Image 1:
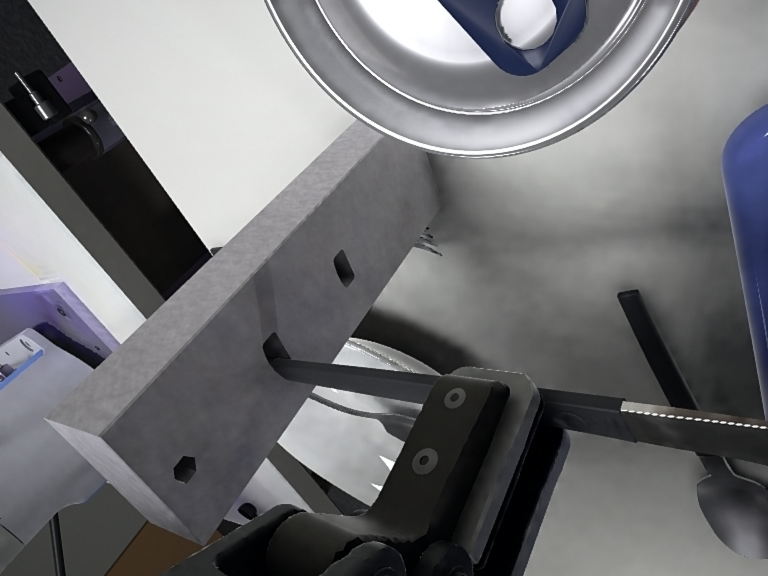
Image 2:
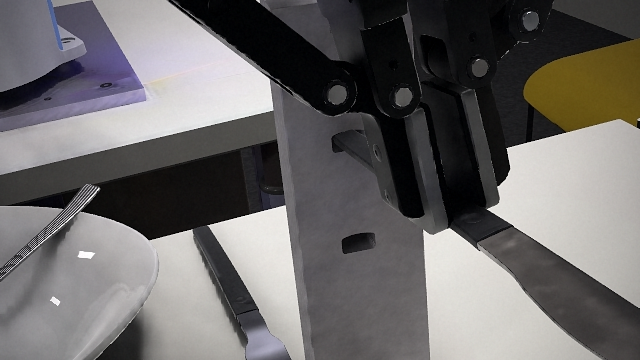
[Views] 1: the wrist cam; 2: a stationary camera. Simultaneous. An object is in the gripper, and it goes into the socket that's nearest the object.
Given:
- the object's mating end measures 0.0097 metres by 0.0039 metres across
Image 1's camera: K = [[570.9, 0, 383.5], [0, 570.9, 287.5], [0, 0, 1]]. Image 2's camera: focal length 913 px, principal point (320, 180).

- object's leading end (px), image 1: (279, 369)
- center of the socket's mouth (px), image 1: (276, 354)
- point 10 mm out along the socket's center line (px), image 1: (299, 357)
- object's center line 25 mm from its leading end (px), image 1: (330, 377)
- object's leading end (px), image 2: (342, 135)
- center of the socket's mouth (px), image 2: (349, 140)
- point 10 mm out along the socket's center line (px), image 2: (356, 150)
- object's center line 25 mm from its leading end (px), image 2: (368, 152)
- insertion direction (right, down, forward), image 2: [-0.22, -0.41, 0.89]
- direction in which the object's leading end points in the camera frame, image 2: [-0.35, -0.29, 0.89]
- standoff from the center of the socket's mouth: 2.3 mm
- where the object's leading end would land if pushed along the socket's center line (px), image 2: (341, 133)
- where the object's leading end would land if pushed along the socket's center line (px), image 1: (274, 368)

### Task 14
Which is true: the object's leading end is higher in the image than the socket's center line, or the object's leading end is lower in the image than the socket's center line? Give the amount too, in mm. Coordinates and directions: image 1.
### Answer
4.5 mm lower

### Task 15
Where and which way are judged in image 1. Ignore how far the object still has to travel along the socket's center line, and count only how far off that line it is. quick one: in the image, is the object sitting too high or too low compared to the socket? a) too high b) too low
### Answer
b

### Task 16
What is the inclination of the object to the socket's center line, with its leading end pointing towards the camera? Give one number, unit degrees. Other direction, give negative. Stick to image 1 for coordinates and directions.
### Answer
-10

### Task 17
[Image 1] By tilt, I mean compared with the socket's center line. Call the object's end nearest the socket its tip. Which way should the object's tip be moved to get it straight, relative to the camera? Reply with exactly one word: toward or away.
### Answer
toward

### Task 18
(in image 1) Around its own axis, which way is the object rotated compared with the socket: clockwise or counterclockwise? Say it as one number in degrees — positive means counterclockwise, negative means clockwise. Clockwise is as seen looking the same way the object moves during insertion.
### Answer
9

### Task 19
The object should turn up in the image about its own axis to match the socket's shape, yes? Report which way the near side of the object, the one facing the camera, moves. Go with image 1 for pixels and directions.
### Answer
yes

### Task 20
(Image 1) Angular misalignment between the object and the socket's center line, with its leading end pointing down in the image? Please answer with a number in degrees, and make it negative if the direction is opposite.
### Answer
1

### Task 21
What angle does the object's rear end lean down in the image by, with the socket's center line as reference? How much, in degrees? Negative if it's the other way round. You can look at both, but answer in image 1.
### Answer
-1

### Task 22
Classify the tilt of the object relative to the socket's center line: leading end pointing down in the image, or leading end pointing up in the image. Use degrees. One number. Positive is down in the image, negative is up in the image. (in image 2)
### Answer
6

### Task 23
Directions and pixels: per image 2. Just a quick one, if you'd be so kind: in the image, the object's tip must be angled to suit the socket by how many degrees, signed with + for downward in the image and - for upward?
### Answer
-6°

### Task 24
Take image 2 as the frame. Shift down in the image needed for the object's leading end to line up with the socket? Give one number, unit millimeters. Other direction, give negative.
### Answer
3.2

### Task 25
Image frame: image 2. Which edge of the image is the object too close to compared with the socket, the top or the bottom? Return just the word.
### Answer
top
